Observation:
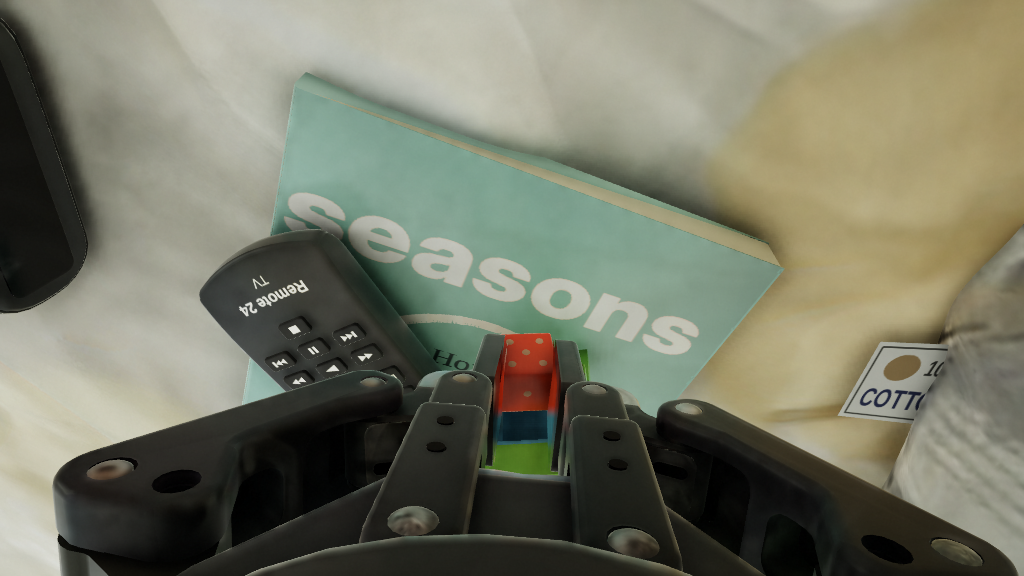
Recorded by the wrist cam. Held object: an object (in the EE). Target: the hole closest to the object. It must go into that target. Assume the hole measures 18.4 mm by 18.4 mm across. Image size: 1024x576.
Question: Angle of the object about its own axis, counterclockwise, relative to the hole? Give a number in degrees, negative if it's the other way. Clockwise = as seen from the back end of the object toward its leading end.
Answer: 7

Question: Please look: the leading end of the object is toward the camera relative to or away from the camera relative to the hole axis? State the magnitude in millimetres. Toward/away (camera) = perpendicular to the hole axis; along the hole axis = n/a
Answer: Away, 3 mm

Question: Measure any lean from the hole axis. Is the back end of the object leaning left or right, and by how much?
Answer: Right, 16°

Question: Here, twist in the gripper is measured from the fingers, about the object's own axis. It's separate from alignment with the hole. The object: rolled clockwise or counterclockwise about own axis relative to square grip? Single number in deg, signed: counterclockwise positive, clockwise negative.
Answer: 9

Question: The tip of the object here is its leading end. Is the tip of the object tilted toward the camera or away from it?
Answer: toward

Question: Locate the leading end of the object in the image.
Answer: x=523, y=390

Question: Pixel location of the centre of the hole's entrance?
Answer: x=526, y=411

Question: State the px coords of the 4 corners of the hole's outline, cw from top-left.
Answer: x=497, y=385, x=556, y=381, x=558, y=438, x=495, y=442

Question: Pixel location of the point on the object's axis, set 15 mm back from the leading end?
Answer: x=525, y=355

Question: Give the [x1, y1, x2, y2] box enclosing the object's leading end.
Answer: [494, 369, 553, 413]

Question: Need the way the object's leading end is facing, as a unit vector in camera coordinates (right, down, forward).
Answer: [-0.04, 0.77, 0.63]

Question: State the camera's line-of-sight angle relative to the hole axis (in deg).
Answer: 27°

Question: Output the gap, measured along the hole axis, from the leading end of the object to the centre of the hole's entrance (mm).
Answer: 8 mm

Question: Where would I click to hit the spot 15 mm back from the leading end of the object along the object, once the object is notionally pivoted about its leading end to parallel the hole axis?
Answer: x=514, y=365

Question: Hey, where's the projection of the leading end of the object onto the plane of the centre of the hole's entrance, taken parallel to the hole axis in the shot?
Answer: x=527, y=402
